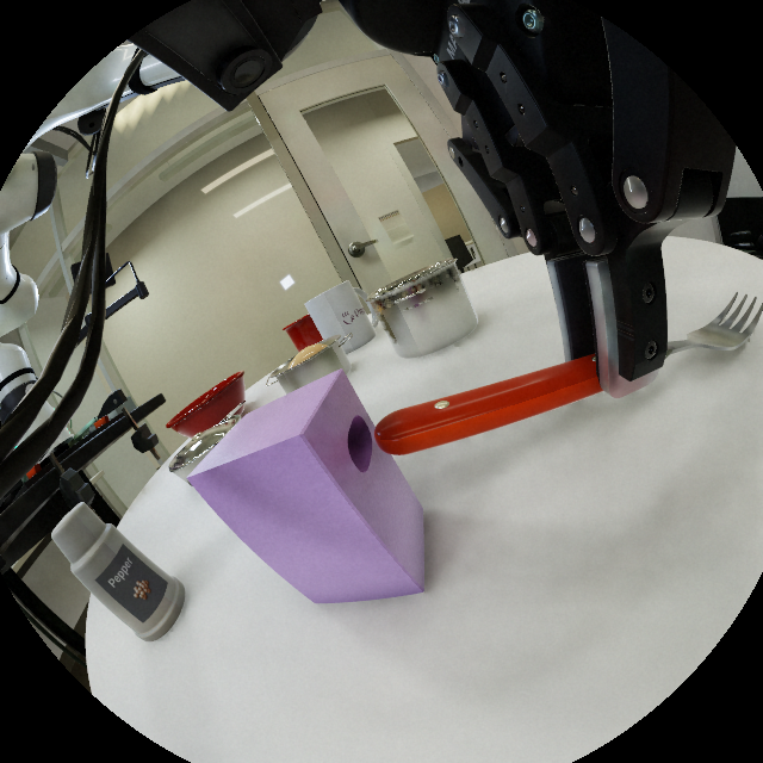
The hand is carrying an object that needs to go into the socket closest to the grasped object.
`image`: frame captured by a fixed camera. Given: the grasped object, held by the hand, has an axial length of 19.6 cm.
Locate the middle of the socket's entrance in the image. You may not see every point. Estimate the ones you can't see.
[361, 442]

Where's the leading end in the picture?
[375, 437]

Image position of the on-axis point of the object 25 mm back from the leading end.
[463, 415]

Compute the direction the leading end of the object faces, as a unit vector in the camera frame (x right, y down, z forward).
[-0.96, 0.25, 0.12]

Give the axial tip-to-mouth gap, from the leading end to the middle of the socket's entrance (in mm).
2.4

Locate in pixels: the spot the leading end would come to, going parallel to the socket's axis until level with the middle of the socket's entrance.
[367, 440]

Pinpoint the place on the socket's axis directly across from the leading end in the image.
[368, 439]

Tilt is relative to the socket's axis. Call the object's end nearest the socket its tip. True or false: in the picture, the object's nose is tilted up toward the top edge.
True

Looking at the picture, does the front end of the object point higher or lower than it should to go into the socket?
higher

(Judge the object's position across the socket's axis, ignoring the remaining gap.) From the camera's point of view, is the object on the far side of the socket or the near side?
The far side

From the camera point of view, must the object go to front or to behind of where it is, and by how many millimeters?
To front, 5.1 mm

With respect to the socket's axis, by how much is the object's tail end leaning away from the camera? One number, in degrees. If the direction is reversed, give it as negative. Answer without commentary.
8

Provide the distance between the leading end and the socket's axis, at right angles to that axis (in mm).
5.1
